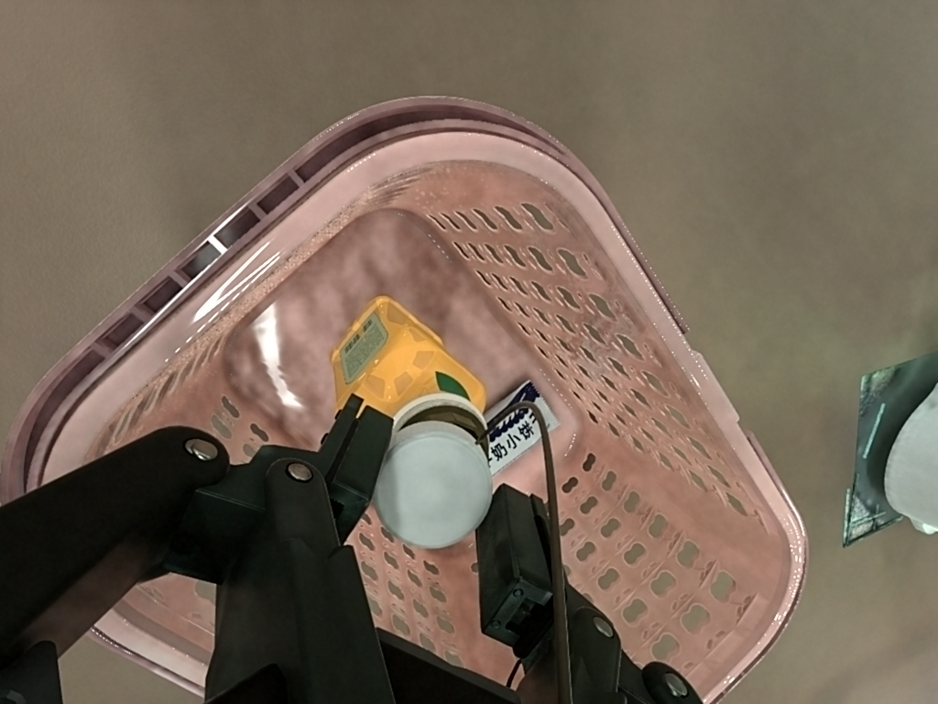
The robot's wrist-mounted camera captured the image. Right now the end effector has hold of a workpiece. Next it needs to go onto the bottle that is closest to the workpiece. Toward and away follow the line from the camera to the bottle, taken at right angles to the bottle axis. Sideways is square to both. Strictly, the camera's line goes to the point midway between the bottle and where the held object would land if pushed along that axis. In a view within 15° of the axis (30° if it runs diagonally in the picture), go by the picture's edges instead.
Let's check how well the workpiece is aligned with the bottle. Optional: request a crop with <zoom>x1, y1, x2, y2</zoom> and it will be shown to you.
<zoom>280, 340, 500, 560</zoom>
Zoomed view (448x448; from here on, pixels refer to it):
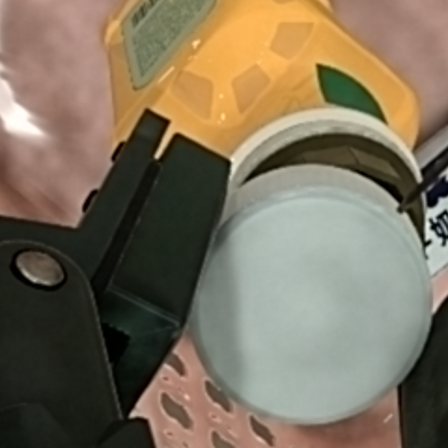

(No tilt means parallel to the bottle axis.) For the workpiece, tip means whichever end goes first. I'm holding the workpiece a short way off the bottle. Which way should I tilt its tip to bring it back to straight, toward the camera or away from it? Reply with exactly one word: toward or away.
toward

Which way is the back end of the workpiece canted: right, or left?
It's canted left.

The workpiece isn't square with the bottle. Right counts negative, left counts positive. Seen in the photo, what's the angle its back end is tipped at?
5°

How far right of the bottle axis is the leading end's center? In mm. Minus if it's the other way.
-6.8

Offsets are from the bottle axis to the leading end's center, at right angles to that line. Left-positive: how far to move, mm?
-6.8 mm

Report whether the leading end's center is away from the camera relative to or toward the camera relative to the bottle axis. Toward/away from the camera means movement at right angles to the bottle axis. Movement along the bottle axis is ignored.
Toward

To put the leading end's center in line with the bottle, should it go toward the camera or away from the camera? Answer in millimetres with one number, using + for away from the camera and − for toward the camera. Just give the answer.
+3.9
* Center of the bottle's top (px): [338, 250]
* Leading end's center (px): [308, 280]
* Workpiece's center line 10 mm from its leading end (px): [311, 302]
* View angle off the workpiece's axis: 20°
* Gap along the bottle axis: 9.7 mm
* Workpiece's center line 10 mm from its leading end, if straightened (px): [322, 312]
